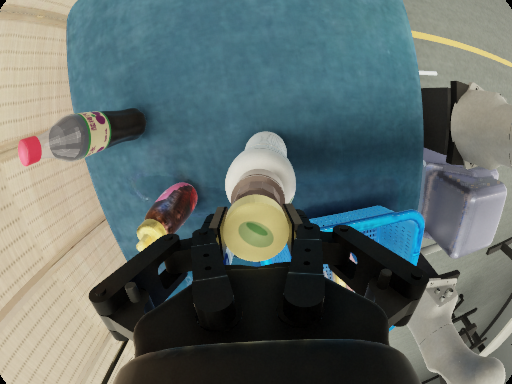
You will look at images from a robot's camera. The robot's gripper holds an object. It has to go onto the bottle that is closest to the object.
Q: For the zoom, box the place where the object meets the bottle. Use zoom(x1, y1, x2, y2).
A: zoom(200, 180, 310, 290)
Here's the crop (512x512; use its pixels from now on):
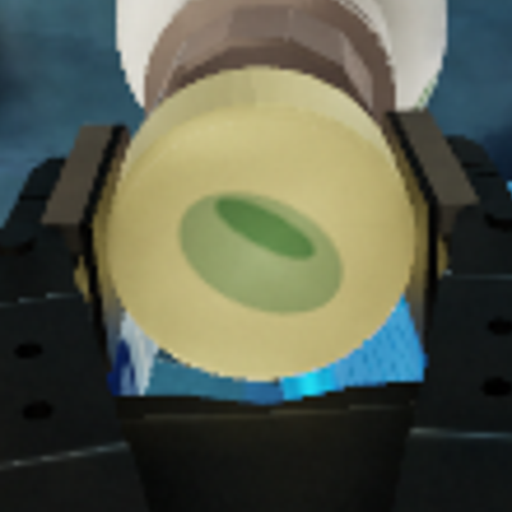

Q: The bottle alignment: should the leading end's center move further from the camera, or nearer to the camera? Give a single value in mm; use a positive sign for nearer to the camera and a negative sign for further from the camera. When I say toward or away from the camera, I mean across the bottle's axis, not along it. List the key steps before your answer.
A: Leading end at (258, 198), bottle at (262, 142)
Gap along the axis ≈ 9.7 mm
Pushed straight on, it lands at (263, 166)
Its miss has a component of 24.2 px further from the camera
Scale that way ≈ 5.83 px/mm
Offset = 24.2 / 5.83 = 4.2 mm
Answer: 4.2

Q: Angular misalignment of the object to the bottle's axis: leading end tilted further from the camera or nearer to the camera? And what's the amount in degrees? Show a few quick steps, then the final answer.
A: Leading end at (258, 198)
10 mm back along its center line: (260, 228)
If it were straight, that would be at (252, 234)
The difference has a component of 7.1 px nearer to the camera
At about 6.25 px/mm, that's 7.1 / 6.25 = 1.1 mm
Its rear end leans asin(1.1 / 10) = 6° that way, so its leading end points further from the camera
Answer: further, 6°

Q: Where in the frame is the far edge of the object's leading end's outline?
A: (240, 316)

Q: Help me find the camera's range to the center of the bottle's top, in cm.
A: 15.2 cm

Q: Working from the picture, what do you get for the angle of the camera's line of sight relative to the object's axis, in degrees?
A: 24°

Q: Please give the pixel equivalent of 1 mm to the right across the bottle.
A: 6.6

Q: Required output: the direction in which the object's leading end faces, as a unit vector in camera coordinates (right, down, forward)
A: [-0.02, -0.27, 0.96]
